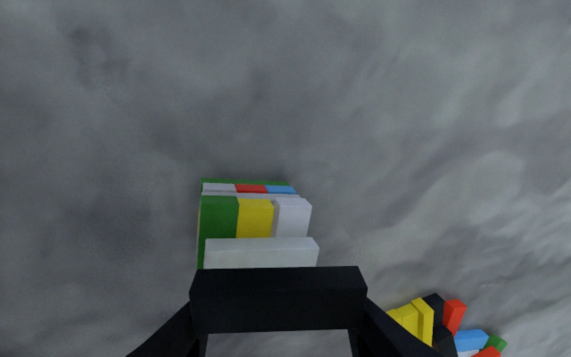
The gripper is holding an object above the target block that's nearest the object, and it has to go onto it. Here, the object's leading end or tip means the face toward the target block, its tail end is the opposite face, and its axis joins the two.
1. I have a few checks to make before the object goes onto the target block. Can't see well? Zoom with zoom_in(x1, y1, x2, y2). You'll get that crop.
zoom_in(150, 117, 390, 357)
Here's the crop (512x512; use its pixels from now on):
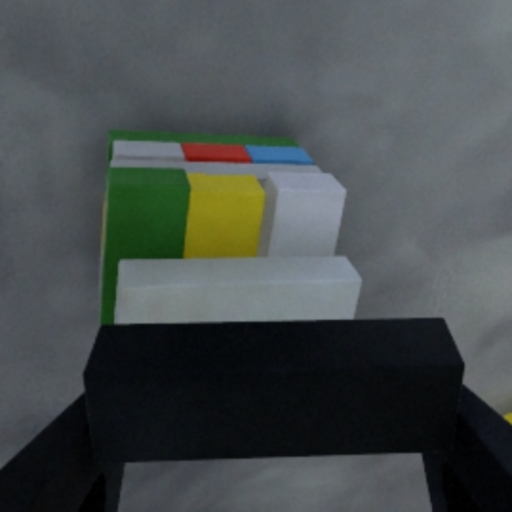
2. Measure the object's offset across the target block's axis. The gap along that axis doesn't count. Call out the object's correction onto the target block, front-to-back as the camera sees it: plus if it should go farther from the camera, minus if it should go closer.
-2.0 mm
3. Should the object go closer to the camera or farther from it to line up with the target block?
Closer
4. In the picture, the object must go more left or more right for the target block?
More right
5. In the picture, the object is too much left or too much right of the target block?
Too much left
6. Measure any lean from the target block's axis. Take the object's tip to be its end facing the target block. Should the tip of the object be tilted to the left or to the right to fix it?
The tip should be tilted to the left.
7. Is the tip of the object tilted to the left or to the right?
The tip is tilted to the right.
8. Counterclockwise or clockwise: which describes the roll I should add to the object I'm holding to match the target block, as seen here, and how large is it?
Clockwise, 8°.
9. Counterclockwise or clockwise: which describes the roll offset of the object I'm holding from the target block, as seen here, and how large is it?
Counterclockwise, 8°.
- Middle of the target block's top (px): [225, 225]
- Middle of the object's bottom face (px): [274, 362]
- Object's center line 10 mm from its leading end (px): [276, 415]
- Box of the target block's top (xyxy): [182, 190, 268, 259]
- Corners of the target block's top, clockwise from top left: [189, 190], [268, 192], [258, 257], [182, 259]
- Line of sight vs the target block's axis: 31 degrees
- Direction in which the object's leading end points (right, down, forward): [-0.05, -0.36, 0.93]
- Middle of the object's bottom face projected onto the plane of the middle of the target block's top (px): [223, 235]
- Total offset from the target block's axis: 2.3 mm
